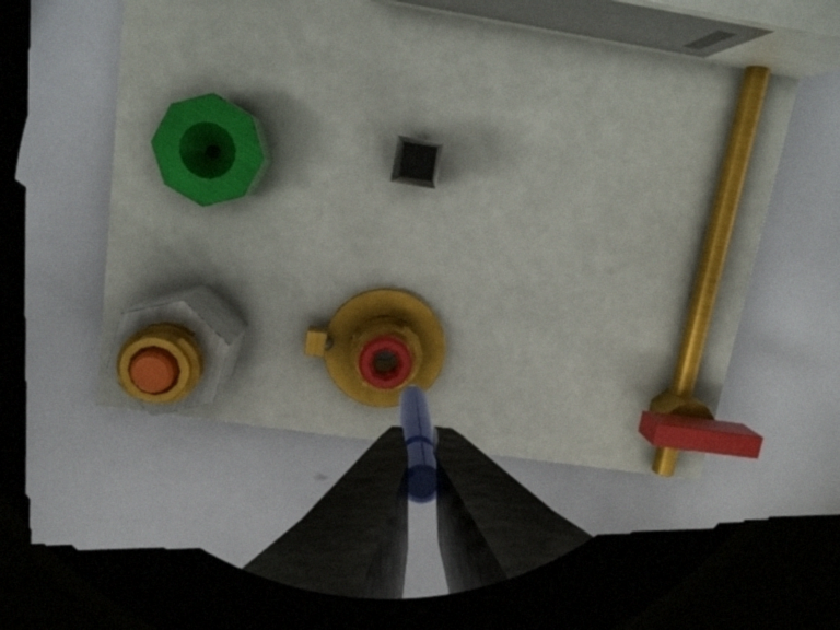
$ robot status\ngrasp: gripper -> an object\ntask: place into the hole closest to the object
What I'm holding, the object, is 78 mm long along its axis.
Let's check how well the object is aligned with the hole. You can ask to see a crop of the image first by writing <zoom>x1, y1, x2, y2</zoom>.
<zoom>320, 300, 460, 440</zoom>
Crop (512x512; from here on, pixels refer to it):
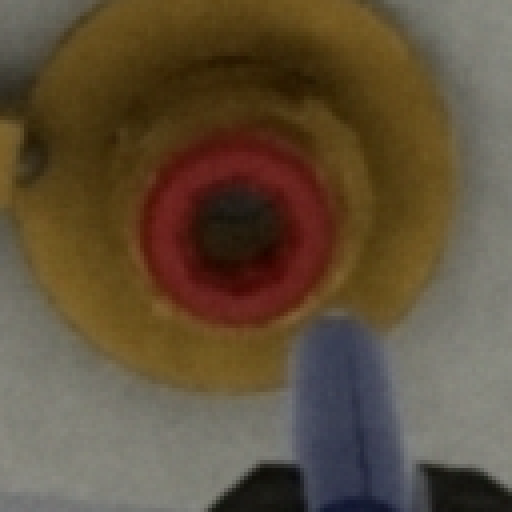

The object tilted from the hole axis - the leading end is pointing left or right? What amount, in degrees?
Right, 1°

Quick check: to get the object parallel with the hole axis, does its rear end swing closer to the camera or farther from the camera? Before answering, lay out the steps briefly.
Leading end at (335, 331)
30 mm back along its center line: (345, 431)
If it were straight, that would be at (357, 463)
The difference has a component of 32.8 px closer to the camera
At about 13.68 px/mm, that's 32.8 / 13.68 = 2.4 mm
Its rear end leans asin(2.4 / 30) = 5° that way, so its leading end points farther from the camera
=> Farther

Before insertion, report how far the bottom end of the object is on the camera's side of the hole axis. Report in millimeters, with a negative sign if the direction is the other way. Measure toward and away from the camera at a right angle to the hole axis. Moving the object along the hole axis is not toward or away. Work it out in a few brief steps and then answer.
Leading end at (335, 331), hole at (238, 236)
Gap along the axis ≈ 25.6 mm
Pushed straight in, it lands at (321, 245)
Its miss has a component of 18.2 px farther from the camera
Scale that way ≈ 10.58 px/mm
Offset = 18.2 / 10.58 = 1.7 mm
=> -1.7

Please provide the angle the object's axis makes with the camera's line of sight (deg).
13°

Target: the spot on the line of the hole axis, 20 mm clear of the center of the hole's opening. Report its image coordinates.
(240, 300)

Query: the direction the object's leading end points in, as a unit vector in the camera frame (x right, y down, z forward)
[-0.04, -0.12, 0.99]

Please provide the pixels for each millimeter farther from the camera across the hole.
10.6
